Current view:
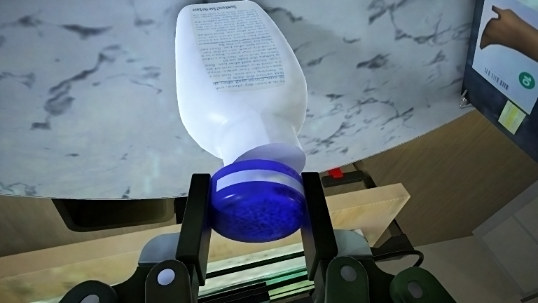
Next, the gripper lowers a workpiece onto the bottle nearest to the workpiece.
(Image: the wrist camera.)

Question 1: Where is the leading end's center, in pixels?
(256, 189)

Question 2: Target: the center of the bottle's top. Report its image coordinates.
(267, 171)

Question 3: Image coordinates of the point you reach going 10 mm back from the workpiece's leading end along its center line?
(256, 209)

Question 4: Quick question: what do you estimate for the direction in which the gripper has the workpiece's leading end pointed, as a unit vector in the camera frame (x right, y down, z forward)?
[-0.04, -0.74, 0.67]

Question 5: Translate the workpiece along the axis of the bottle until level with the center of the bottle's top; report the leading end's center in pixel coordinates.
(251, 173)

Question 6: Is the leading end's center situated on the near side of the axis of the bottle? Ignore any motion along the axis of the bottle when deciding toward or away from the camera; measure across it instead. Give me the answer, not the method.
Yes

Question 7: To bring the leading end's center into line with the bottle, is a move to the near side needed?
No

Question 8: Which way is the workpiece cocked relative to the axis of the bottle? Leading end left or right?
Right

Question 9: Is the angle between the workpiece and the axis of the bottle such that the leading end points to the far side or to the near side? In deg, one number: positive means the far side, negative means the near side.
4

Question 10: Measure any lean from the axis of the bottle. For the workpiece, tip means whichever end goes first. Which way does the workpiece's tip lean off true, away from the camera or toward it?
Away

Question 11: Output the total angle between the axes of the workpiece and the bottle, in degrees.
13°
